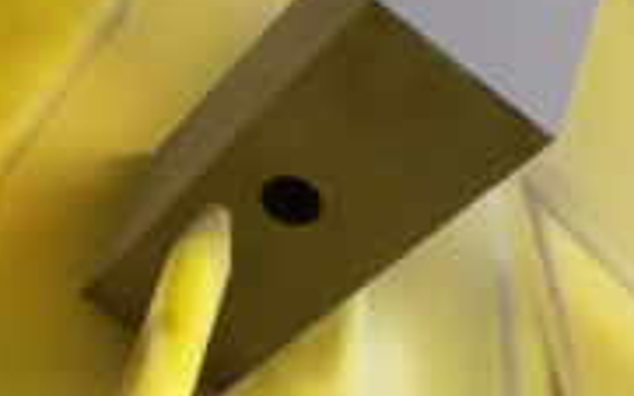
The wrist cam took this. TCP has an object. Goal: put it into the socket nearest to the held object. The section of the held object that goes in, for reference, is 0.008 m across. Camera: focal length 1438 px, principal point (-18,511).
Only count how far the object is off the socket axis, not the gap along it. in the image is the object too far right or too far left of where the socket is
too far left
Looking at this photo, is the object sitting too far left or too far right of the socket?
It's sitting too far left.
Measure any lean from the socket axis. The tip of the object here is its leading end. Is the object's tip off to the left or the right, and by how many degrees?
The left, 4°
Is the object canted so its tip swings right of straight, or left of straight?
Left
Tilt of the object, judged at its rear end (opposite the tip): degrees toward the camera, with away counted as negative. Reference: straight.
10°
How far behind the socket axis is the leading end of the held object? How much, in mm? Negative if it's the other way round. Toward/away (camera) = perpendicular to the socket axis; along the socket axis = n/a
-7
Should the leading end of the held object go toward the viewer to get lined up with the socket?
No
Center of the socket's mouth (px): (290,201)
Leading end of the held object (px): (215,216)
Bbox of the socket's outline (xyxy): [259, 176, 322, 226]
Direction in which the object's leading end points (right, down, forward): [0.30, -0.69, 0.66]
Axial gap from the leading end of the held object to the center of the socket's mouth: 16 mm
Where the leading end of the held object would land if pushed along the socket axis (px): (250,142)
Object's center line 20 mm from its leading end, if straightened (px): (166,318)
